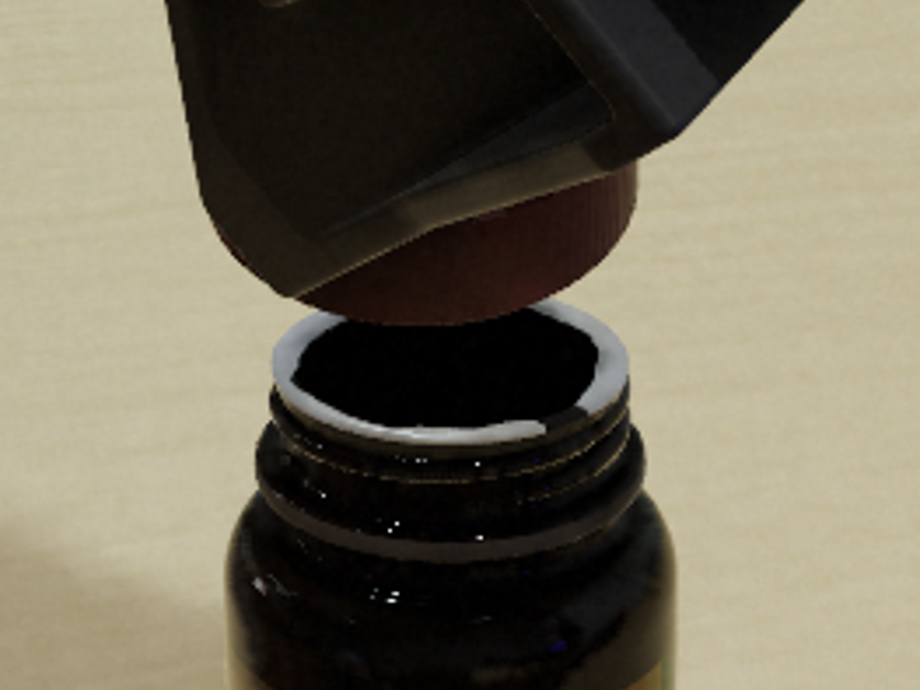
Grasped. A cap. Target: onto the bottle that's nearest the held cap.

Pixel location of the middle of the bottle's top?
[450, 357]
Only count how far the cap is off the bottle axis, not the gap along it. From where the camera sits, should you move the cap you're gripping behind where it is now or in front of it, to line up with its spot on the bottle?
Behind
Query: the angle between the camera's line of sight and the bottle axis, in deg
64
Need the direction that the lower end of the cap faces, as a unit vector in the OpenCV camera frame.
[-0.03, 0.71, 0.70]
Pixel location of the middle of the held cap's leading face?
[421, 181]
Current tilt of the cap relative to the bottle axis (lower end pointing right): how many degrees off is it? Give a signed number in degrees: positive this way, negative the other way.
0
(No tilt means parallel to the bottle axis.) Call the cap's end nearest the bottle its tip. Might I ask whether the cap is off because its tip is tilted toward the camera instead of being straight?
No
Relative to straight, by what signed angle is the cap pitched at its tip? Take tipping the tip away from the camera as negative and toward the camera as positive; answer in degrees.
-17°
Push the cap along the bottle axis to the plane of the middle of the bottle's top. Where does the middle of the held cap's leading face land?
[423, 441]
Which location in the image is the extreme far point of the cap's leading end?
[420, 46]
